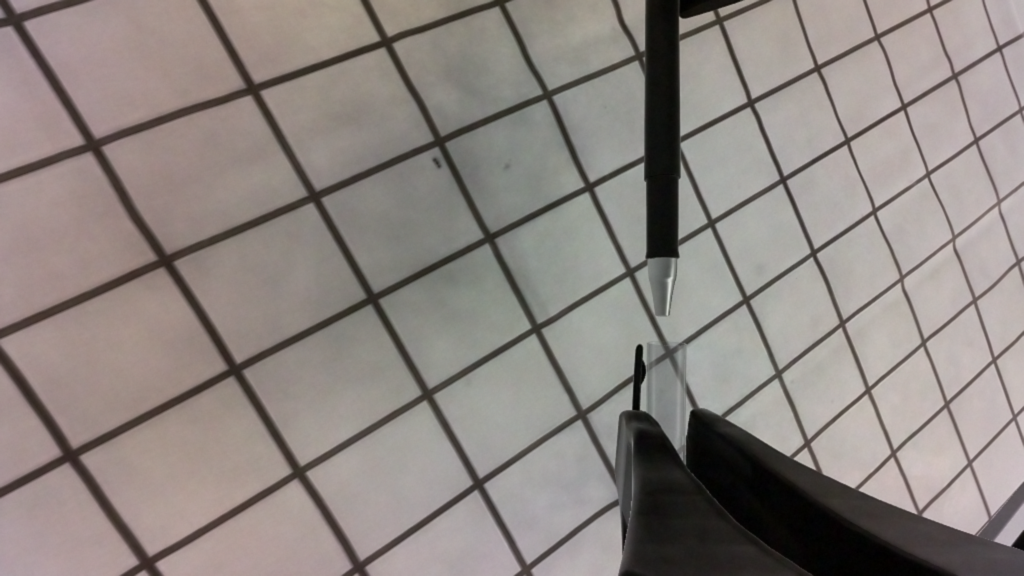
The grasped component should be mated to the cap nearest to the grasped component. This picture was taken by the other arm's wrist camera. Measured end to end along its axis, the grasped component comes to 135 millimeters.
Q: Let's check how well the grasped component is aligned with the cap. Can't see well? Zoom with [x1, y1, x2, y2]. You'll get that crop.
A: [590, 210, 760, 380]
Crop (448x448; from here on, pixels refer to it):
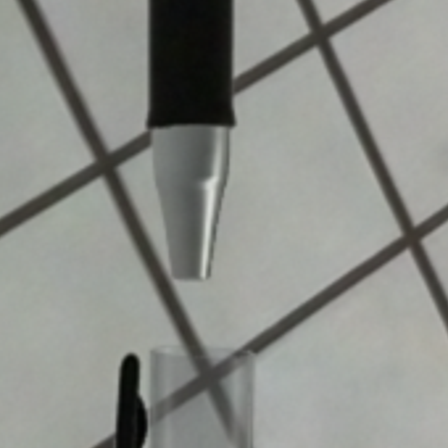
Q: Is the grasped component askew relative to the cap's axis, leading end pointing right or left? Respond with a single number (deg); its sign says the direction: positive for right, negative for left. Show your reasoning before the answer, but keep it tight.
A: Leading end at [190, 280]
20 mm back along its center line: [190, 82]
If it were straight, that would be at [192, 81]
The difference has a component of 2.2 px left
At about 10.5 px/mm, that's 2.2 / 10.5 = 0.2 mm
Its rear end leans asin(0.2 / 20) = 1° that way, so its leading end points right
Answer: 1
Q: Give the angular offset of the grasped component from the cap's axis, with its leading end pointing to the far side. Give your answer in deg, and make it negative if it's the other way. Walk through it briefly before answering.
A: If it were straight, the grasped component would be seen about 87° from end-on
It's seen about 89° from end-on
Its rear end leans 89 - 87 = 2° to the far side, so its leading end points to the near side
Answer: -2
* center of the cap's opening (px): [201, 351]
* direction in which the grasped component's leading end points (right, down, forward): [-0.01, 1.00, -0.04]
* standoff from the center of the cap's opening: 6.8 mm
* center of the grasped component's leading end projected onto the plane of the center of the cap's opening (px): [190, 348]
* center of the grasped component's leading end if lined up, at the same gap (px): [201, 282]
